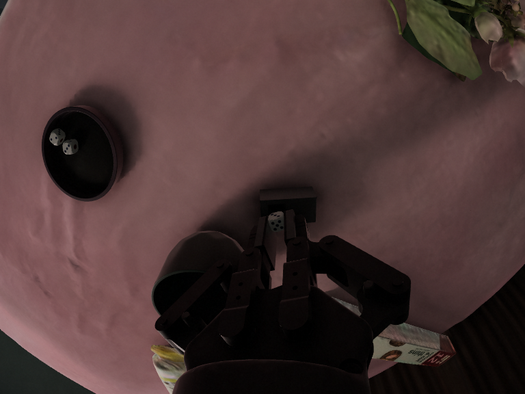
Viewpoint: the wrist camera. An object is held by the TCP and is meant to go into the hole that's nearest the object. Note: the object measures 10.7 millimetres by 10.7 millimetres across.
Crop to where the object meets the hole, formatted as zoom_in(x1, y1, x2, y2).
zoom_in(220, 170, 320, 270)
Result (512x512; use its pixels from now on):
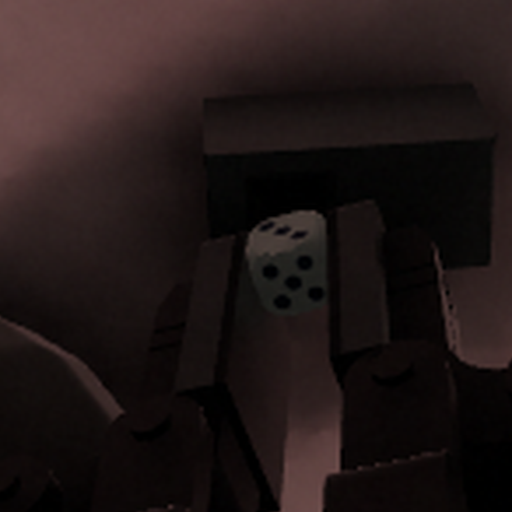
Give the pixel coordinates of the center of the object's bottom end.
(296, 244)
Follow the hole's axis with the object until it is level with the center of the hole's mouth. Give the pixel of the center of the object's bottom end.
(292, 214)
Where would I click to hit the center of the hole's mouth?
(292, 213)
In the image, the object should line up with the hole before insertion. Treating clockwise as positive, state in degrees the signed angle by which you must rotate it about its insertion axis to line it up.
+17°
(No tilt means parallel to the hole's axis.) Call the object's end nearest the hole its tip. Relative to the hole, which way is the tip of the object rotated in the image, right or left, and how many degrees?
Right, 6 degrees
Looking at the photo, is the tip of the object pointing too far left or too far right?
It's pointing too far right.
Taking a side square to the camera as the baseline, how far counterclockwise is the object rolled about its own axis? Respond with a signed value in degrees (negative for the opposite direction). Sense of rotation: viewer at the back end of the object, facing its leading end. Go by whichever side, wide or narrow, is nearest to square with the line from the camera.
22
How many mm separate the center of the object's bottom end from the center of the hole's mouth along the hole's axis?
8.5 mm
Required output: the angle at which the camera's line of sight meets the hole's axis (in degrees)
30°
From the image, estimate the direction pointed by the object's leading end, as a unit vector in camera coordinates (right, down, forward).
[0.09, -0.42, 0.90]
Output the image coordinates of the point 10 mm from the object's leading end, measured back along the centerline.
(293, 280)
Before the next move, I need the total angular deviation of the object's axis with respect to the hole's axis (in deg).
7°
